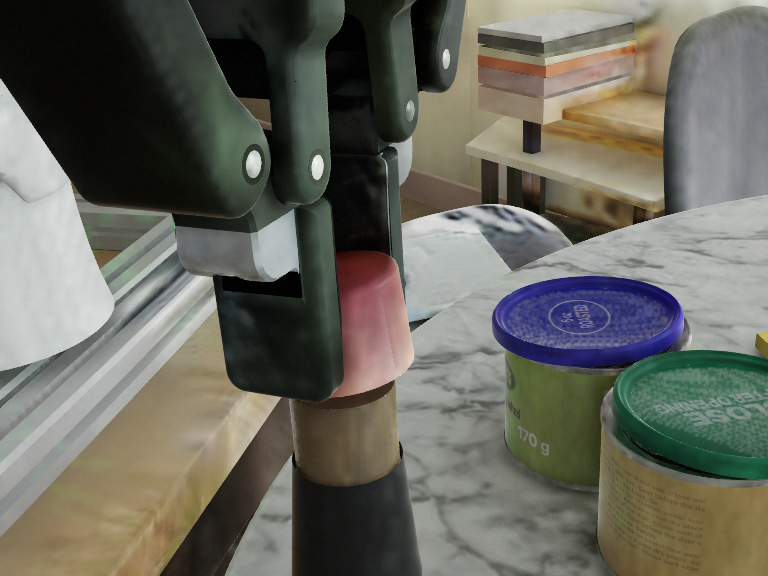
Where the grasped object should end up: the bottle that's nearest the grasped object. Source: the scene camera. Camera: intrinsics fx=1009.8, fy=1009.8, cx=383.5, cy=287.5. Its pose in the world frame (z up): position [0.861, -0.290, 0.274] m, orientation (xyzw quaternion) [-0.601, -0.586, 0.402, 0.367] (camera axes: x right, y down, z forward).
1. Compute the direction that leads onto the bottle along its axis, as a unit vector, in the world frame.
[0.00, 0.00, -1.00]
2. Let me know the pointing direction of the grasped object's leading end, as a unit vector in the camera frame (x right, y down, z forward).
[0.20, 0.92, 0.35]
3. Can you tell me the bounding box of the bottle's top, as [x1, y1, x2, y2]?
[288, 355, 395, 409]
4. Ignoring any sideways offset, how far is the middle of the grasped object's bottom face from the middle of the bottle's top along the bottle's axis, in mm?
4.3 mm
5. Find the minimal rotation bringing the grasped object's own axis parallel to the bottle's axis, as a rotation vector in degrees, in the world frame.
[-9, 3, 0]
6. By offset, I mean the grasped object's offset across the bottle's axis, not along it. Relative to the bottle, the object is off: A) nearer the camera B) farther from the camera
A
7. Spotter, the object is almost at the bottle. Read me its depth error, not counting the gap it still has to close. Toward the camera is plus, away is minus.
+2.3 mm
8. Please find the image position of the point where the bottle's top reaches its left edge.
[287, 385]
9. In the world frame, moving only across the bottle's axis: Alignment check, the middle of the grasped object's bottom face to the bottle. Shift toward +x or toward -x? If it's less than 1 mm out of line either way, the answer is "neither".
-x
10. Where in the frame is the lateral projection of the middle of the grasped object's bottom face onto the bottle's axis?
[339, 361]
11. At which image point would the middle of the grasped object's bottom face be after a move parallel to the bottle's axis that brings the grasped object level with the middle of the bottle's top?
[352, 386]
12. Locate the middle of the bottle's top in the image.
[341, 381]
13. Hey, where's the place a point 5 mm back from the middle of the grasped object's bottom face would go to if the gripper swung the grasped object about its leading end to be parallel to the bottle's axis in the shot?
[349, 343]
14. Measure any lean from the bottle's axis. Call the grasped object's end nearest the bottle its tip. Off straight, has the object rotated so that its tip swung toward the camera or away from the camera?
Toward the camera
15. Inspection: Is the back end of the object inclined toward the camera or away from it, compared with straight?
The back end is inclined 3.9° away from the camera.
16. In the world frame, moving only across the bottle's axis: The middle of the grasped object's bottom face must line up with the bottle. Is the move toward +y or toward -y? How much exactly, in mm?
2.3 mm -y
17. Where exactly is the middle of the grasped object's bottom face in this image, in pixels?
[351, 366]
